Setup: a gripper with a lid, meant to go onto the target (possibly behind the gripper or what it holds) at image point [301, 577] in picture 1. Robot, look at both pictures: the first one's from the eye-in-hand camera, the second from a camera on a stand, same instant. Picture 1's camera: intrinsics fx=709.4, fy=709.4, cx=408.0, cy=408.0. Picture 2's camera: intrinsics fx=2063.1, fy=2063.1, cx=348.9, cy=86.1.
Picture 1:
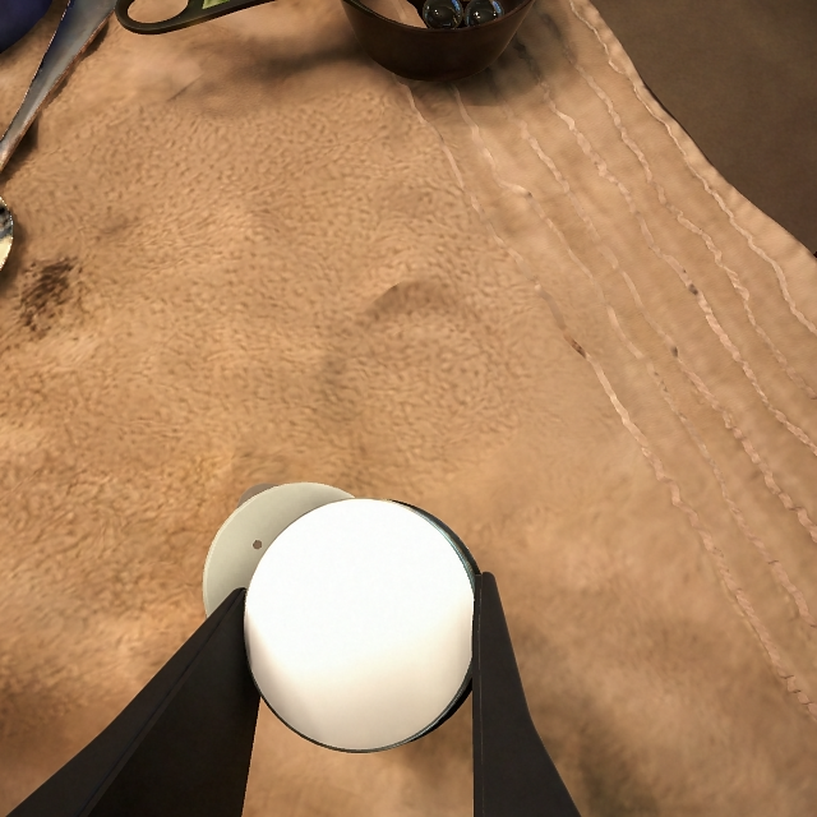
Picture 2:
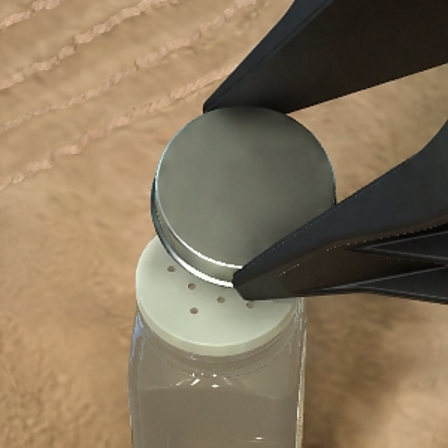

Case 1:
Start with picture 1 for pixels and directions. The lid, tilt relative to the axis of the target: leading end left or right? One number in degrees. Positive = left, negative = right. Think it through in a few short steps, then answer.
Leading end at [370, 618]
10 mm back along its center line: [357, 619]
If it were straight, that would be at [371, 617]
The difference has a component of 13.7 px left
At about 5.89 px/mm, that's 13.7 / 5.89 = 2.3 mm
Its tail end leans asin(2.3 / 10) = 13° that way, so its leading end points right
Answer: -13

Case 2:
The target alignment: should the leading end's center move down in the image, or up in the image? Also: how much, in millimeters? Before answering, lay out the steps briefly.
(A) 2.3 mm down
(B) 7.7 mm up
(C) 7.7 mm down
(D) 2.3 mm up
Leading end at [370, 618], target at [301, 577]
Gap along the axis ≈ 8.9 mm
Pushed straight on, it lands at [370, 618]
Its miss has a component of 40.6 px down in the image
Scale that way ≈ 5.27 px/mm
Offset = 40.6 / 5.27 = 7.7 mm
Answer: B

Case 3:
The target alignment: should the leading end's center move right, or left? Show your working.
Leading end at [370, 618], target at [301, 577]
Gap along the axis ≈ 8.9 mm
Pushed straight on, it lands at [370, 618]
Its miss has a component of 70.6 px right
Scale that way ≈ 5.11 px/mm
Offset = 70.6 / 5.11 = 13.8 mm
Answer: Left
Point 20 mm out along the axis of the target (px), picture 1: [290, 570]
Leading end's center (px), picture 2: [243, 203]
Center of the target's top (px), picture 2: [217, 276]
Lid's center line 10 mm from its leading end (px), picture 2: [245, 185]
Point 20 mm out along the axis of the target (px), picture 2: [216, 225]
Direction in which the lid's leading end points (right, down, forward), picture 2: [-0.09, 0.45, 0.89]
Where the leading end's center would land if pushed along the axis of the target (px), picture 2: [244, 225]

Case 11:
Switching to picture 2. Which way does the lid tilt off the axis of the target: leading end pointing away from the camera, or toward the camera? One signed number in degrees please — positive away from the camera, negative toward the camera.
13

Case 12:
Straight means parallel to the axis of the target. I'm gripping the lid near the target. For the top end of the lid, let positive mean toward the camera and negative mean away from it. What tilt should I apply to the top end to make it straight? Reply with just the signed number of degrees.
-13
